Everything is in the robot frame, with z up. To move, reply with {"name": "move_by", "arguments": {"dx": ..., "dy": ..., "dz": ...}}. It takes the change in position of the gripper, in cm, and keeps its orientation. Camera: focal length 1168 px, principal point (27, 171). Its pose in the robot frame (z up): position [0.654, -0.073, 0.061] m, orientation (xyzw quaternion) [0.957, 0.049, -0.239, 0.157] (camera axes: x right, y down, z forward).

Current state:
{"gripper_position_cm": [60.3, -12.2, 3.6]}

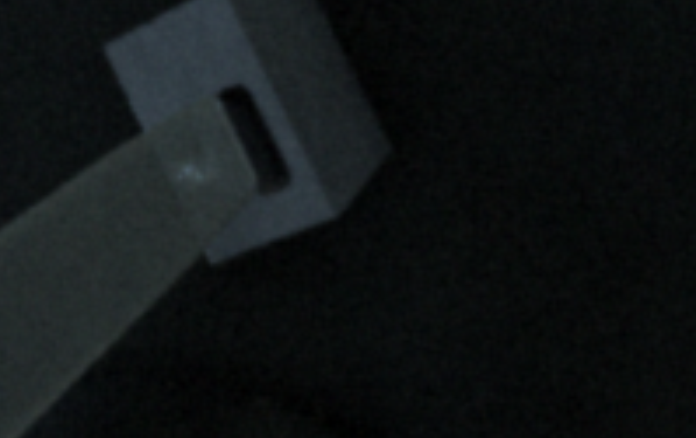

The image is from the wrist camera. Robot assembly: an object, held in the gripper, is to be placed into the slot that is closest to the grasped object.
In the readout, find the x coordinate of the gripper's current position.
60.3
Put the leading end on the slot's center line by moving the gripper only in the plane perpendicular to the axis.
{"name": "move_by", "arguments": {"dx": 0.1, "dy": -0.1, "dz": 0.0}}
